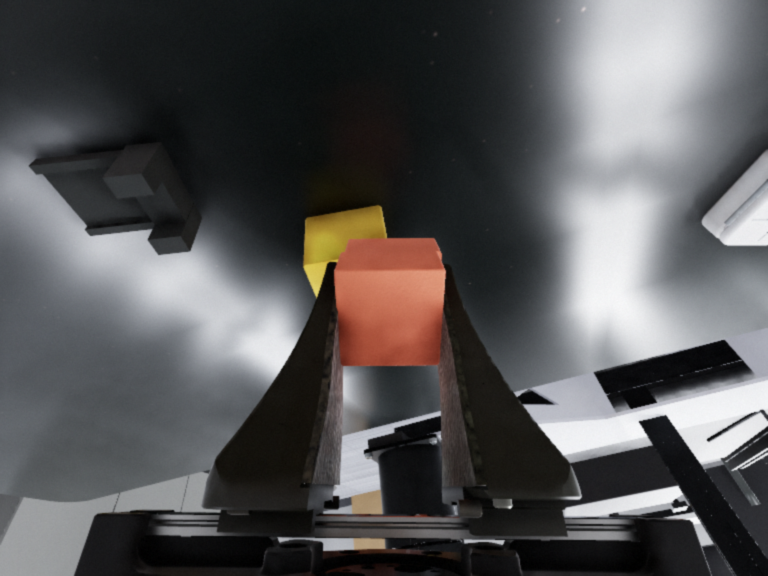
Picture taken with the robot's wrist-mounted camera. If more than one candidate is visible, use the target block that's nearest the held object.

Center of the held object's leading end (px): (391, 280)
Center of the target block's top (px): (353, 285)
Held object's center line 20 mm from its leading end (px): (392, 302)
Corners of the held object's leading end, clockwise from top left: (347, 238), (435, 237), (431, 318), (352, 318)
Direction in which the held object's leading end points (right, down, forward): [0.00, -0.41, 0.91]
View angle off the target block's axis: 48°
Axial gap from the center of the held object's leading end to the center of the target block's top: 9 mm
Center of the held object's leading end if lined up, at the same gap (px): (355, 301)
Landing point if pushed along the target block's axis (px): (388, 264)

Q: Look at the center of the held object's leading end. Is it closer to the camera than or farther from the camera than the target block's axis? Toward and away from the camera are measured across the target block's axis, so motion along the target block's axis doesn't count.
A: Closer

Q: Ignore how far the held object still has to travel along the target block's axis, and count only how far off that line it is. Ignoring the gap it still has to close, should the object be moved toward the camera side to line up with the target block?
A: No

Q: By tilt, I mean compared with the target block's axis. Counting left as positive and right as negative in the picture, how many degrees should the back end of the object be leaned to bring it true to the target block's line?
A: -5°

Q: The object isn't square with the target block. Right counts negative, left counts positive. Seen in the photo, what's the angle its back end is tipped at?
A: 5°

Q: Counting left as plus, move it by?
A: 16 mm

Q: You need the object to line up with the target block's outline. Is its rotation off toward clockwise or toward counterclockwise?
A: It's off toward clockwise.

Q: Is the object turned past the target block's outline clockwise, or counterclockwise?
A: clockwise

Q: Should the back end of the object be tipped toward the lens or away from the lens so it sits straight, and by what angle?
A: Away from the lens, 25°

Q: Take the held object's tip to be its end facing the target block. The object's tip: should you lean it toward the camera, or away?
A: toward

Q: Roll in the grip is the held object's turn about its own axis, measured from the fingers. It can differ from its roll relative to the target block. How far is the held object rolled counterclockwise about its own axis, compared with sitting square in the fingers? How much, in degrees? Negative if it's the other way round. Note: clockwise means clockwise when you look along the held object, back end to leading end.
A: 1
